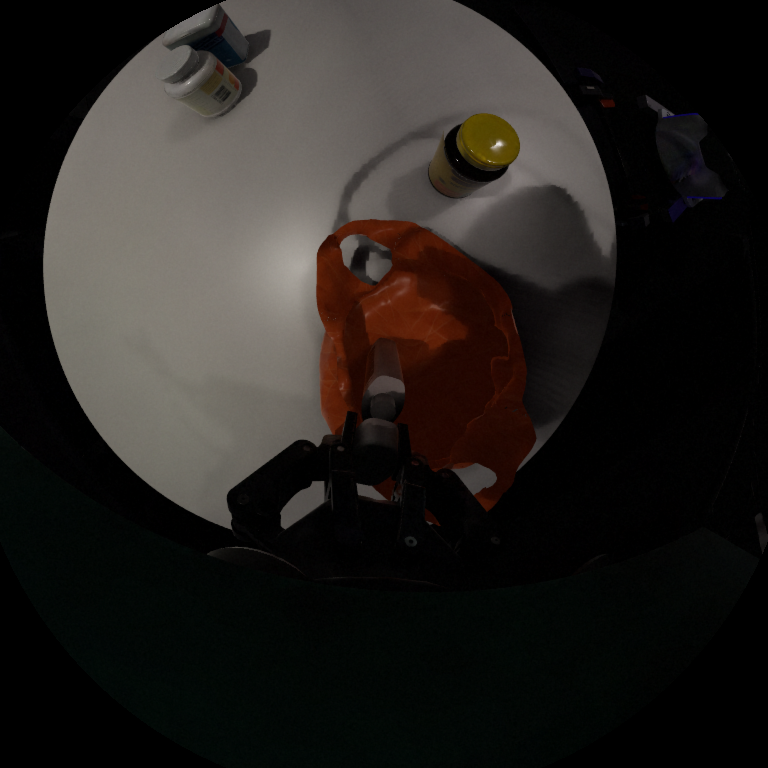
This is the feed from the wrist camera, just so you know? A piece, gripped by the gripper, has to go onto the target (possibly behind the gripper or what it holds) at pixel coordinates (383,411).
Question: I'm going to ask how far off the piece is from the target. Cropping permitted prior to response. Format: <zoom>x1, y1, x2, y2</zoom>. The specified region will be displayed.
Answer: <zoom>330, 390, 440, 500</zoom>
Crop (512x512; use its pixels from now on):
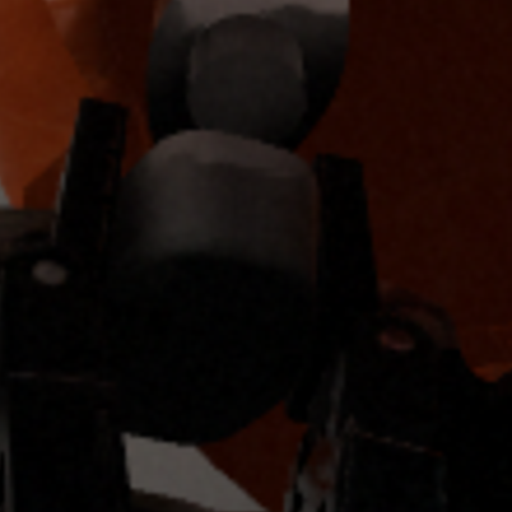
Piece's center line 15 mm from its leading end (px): (194, 325)
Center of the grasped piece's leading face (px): (202, 242)
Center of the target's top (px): (246, 101)
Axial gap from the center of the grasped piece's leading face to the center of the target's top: 21 mm

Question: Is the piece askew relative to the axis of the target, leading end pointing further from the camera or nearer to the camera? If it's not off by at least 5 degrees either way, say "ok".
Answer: Nearer

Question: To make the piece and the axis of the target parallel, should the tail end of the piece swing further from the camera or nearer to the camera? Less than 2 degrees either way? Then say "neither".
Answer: Nearer
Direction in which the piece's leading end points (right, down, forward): [0.05, -0.62, 0.79]
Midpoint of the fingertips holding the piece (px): (206, 179)
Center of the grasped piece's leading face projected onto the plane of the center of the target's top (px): (204, 160)

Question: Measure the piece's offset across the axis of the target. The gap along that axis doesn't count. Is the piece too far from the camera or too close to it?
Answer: Too far from the camera, by 11 mm.

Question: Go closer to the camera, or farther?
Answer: Closer.
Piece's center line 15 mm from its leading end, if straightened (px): (200, 309)

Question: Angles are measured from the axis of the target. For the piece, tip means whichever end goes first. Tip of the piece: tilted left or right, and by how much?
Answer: Right by 3°

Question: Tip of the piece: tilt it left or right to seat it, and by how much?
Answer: Left by 3°
